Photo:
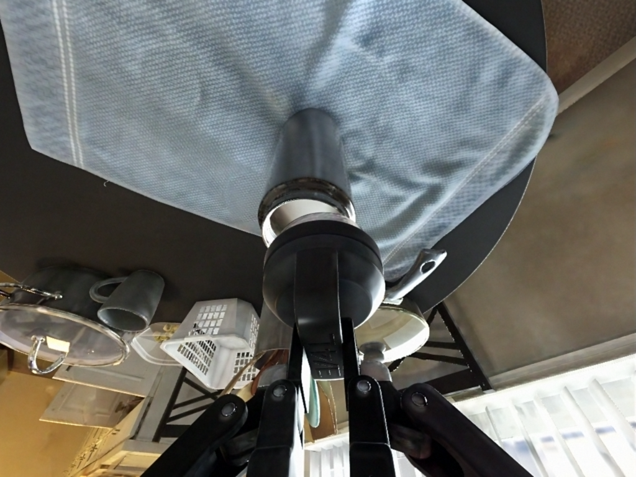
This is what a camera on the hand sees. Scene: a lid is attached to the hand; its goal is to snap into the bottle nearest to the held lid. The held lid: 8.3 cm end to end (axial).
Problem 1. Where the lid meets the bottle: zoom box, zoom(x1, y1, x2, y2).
zoom(230, 150, 500, 420)
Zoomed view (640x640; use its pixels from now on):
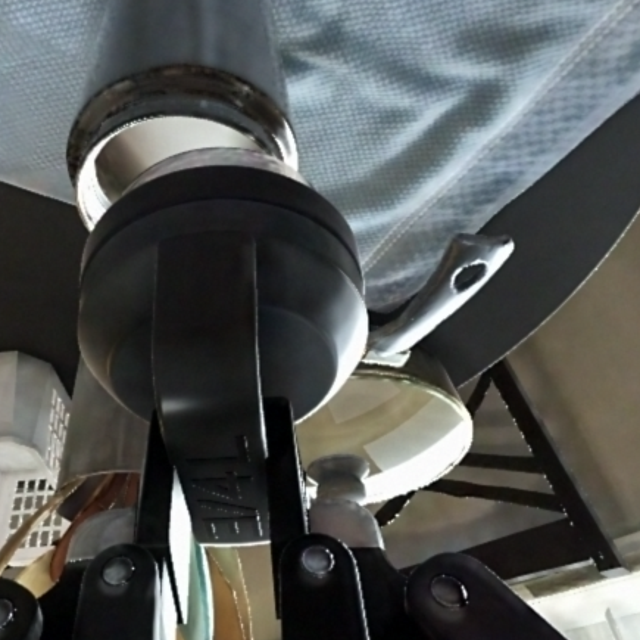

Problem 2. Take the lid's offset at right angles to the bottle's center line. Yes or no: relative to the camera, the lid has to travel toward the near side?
No

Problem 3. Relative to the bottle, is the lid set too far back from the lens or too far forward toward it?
Too far forward toward the lens, 6 mm.

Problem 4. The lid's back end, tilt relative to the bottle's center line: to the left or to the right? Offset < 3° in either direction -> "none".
none
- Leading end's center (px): (219, 239)
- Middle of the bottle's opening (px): (181, 203)
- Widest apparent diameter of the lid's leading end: 217 px
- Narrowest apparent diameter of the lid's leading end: 167 px
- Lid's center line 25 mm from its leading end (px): (220, 296)
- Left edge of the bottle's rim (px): (79, 202)
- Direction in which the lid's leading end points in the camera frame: [0.00, -0.60, 0.80]
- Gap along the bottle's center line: 24 mm
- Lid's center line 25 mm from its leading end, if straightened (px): (221, 301)
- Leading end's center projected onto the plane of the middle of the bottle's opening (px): (218, 189)
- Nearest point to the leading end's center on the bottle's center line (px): (179, 253)
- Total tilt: 5°
